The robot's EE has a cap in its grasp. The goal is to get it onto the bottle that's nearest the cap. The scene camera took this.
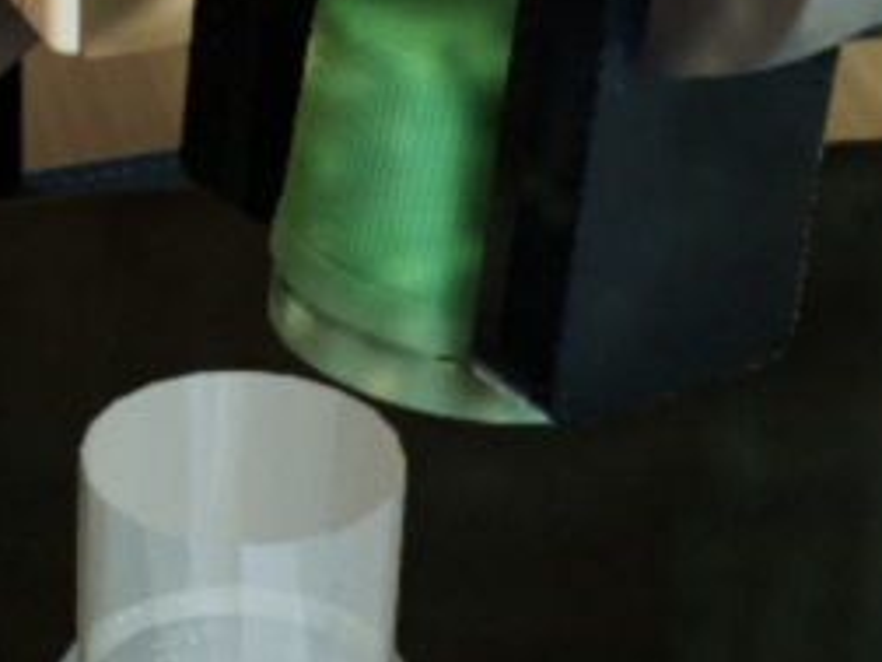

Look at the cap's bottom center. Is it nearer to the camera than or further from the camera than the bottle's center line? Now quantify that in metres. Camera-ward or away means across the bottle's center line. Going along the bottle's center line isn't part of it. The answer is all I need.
0.0026 m further
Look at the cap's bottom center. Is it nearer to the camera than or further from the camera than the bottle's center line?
further
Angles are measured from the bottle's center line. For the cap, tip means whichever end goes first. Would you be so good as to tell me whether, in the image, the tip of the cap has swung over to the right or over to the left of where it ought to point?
It has swung 6° over to the left.
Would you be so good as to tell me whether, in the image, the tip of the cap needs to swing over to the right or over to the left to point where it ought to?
It needs to swing 6° over to the right.
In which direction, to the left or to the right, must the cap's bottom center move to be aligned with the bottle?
left
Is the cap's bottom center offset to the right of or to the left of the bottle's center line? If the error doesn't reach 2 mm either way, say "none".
right
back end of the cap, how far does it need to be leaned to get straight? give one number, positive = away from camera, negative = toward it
-5°
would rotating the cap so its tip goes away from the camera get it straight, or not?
yes
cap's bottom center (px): (459, 335)
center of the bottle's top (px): (243, 453)
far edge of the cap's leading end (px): (457, 256)
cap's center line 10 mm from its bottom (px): (486, 195)
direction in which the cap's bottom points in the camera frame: [-0.20, 0.90, 0.39]
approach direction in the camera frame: [-0.10, 0.87, 0.49]
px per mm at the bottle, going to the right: 15.5
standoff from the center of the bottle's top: 0.0082 m
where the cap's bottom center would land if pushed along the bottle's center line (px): (452, 441)
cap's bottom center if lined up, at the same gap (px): (247, 345)
